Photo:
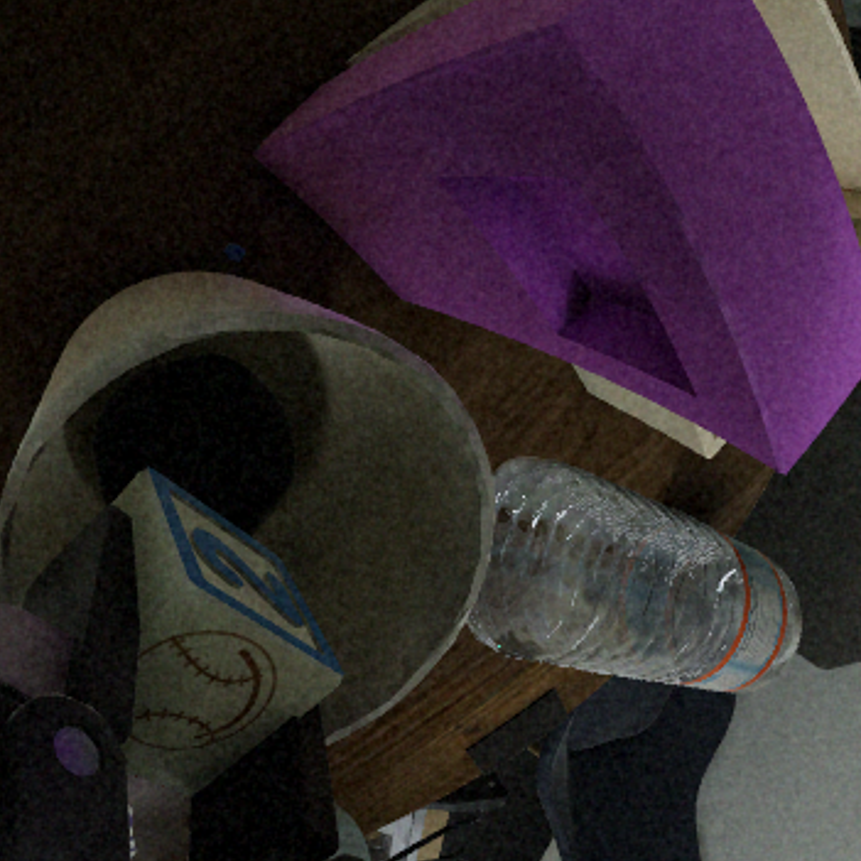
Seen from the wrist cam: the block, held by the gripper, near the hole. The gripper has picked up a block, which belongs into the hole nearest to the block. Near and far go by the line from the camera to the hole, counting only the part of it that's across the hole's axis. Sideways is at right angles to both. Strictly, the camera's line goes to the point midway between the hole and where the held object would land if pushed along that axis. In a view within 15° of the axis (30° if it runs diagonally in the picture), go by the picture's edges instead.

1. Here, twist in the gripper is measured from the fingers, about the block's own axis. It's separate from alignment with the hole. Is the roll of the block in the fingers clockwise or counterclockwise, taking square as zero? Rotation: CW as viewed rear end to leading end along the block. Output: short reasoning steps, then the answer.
Across its leading end, its midline runs from (162, 512) to (312, 612)
Square in the fingers, that would run from (160, 505) to (316, 620)
So it's rolled about 8° clockwise
Final answer: clockwise
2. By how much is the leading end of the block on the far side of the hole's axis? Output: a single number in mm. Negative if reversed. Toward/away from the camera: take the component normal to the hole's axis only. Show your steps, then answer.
Leading end at (244, 566), hole at (565, 273)
Gap along the axis ≈ 63.1 mm
Pushed straight in, it lands at (562, 244)
Its miss has a component of 18.3 px toward the camera
Scale that way ≈ 2.68 px/mm
Offset = 18.3 / 2.68 = 6.8 mm
Final answer: -6.8
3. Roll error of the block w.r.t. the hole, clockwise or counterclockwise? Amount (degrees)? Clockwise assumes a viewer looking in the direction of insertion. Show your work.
Across its leading end, its midline runs from (162, 512) to (312, 612)
Matched to the hole, that would run from (160, 505) to (316, 621)
So it's rolled about 8° clockwise
Final answer: clockwise, 8°
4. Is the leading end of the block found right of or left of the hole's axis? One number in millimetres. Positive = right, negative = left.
-3.0
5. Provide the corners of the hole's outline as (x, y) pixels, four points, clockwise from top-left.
(434, 178), (571, 173), (697, 397), (558, 337)
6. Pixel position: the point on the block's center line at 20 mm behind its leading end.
(152, 659)
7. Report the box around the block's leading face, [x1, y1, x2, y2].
[145, 463, 347, 679]
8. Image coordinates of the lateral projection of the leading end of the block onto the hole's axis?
(268, 573)
